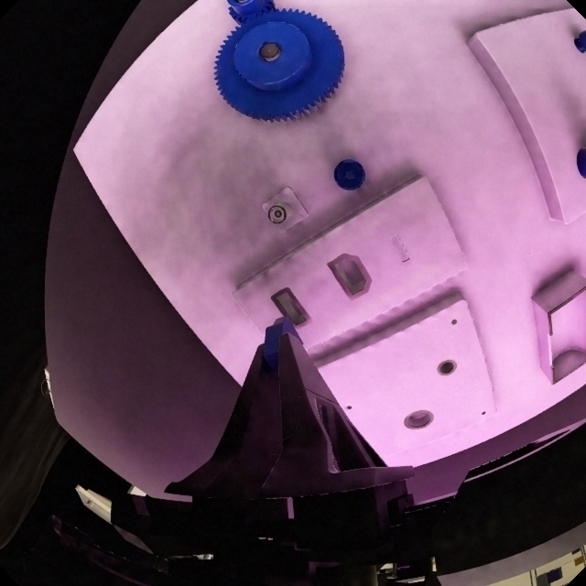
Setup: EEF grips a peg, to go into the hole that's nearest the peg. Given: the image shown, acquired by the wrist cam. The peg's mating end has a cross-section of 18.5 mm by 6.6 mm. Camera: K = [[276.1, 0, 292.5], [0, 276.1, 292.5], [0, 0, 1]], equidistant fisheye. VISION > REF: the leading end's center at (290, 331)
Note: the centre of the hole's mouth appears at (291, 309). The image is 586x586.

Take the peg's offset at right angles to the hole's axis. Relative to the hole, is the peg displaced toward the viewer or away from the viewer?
Away from the viewer

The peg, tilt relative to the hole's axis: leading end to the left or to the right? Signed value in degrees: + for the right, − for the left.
1

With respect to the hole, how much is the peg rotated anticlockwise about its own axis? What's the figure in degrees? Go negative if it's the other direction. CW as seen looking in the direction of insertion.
-7

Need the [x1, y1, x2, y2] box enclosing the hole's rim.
[275, 291, 307, 325]

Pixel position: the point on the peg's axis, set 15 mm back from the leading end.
(283, 348)

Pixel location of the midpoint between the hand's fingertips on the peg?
(278, 343)

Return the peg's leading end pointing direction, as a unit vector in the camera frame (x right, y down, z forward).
[0.20, -0.40, 0.89]

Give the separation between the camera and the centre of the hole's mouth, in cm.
14.8 cm

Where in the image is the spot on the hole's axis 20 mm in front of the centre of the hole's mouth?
(283, 329)

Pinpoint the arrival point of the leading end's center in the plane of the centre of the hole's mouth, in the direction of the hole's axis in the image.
(294, 321)

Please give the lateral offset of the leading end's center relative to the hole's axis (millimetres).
7
